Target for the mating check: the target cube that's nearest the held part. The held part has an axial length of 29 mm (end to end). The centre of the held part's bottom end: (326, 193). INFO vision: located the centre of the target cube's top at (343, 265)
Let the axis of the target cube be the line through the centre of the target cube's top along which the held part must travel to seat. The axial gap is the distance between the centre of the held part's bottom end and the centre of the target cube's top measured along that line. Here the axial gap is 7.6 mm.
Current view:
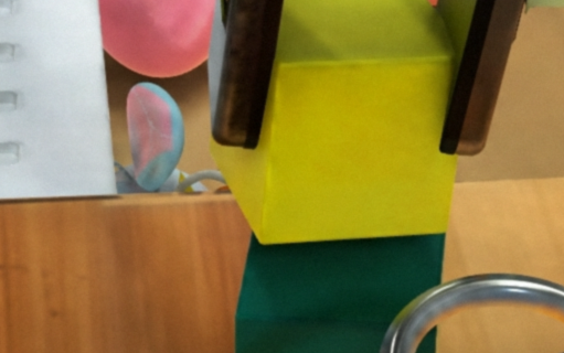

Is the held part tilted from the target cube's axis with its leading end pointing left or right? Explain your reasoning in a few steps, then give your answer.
Leading end at (326, 193)
20 mm back along its center line: (340, 73)
If it were straight, that would be at (329, 77)
The difference has a component of 10.7 px right
At about 6.86 px/mm, that's 10.7 / 6.86 = 1.6 mm
Its tail end leans asin(1.6 / 20) = 5° that way, so its leading end points left
So: Left
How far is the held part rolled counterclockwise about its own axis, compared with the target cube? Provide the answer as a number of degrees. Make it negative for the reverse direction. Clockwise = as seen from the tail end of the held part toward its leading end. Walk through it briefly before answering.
Across its leading end, its midline runs from (232, 198) to (417, 187)
Matched to the target cube, that would run from (230, 180) to (422, 205)
So it's rolled about 22° counterclockwise
So: +22
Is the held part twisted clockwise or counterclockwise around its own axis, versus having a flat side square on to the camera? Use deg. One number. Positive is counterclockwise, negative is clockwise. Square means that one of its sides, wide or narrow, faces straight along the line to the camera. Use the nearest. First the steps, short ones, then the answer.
Across its leading end, its midline runs from (232, 198) to (417, 187)
Square to the camera, that would run from (229, 181) to (422, 204)
So it's rolled about 20° counterclockwise
So: +20
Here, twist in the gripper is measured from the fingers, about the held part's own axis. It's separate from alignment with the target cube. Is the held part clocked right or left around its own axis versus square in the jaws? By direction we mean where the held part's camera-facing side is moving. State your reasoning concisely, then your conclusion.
Across its leading end, its midline runs from (232, 198) to (417, 187)
Square in the fingers, that would run from (229, 188) to (421, 197)
So it's rolled about 12° right
So: Right
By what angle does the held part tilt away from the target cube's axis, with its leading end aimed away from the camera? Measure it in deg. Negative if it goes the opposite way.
-4
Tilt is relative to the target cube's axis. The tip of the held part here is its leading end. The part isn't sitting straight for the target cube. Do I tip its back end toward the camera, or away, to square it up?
Toward
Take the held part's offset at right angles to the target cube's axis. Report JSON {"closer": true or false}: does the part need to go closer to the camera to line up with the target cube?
{"closer": true}
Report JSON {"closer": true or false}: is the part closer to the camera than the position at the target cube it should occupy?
{"closer": false}
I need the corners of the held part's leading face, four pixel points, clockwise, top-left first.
(207, 152), (387, 143), (448, 234), (259, 246)
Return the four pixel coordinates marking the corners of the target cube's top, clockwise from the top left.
(255, 206), (447, 218), (437, 329), (233, 315)
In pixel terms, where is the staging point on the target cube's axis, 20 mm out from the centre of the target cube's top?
(347, 151)
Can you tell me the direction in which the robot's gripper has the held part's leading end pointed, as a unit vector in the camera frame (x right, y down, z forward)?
[-0.12, 0.87, 0.47]
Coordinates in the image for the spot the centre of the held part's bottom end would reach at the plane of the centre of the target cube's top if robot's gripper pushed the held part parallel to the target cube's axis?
(325, 235)
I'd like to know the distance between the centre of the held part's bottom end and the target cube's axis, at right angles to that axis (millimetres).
8.6 mm
